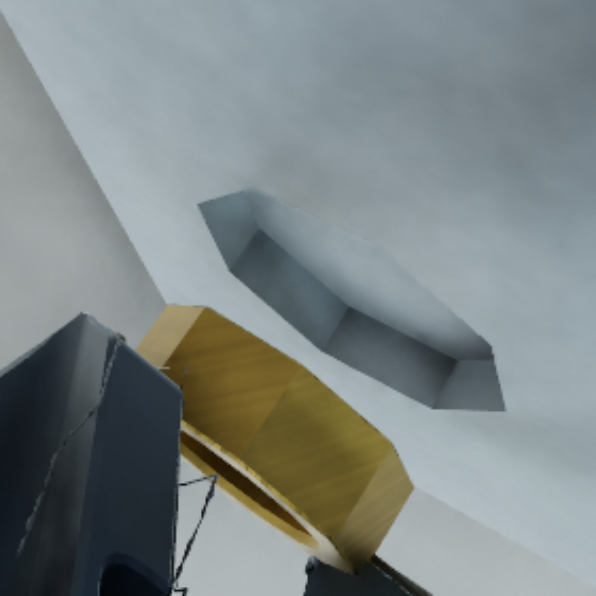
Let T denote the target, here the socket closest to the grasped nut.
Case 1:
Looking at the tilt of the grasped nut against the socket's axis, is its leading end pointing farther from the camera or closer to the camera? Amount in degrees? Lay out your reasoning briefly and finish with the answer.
Leading end at [289, 391]
10 mm back along its center line: [230, 480]
If it were straight, that would be at [233, 481]
The difference has a component of 1.6 px farther from the camera
At about 2.06 px/mm, that's 1.6 / 2.06 = 0.8 mm
Its tail end leans asin(0.8 / 10) = 5° that way, so its leading end points closer to the camera
So: Closer, 5 degrees
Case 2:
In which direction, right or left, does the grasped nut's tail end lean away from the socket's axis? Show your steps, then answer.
Leading end at [289, 391]
10 mm back along its center line: [230, 480]
If it were straight, that would be at [233, 481]
The difference has a component of 3.3 px left
At about 10.86 px/mm, that's 3.3 / 10.86 = 0.3 mm
Its tail end leans asin(0.3 / 10) = 2° that way, so its leading end points right
So: Left
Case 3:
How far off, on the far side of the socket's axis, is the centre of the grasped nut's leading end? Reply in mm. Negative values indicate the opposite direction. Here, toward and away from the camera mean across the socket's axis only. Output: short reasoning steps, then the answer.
Leading end at [289, 391], socket at [346, 304]
Gap along the axis ≈ 9.0 mm
Pushed straight in, it lands at [336, 315]
Its miss has a component of 14.6 px farther from the camera
Scale that way ≈ 3.22 px/mm
Offset = 14.6 / 3.22 = 4.5 mm
So: 4.5
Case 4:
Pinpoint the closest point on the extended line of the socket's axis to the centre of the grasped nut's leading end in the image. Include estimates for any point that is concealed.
[298, 382]
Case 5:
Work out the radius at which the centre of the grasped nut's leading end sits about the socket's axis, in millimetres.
4.6 mm
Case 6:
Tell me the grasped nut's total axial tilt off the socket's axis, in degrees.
5 degrees
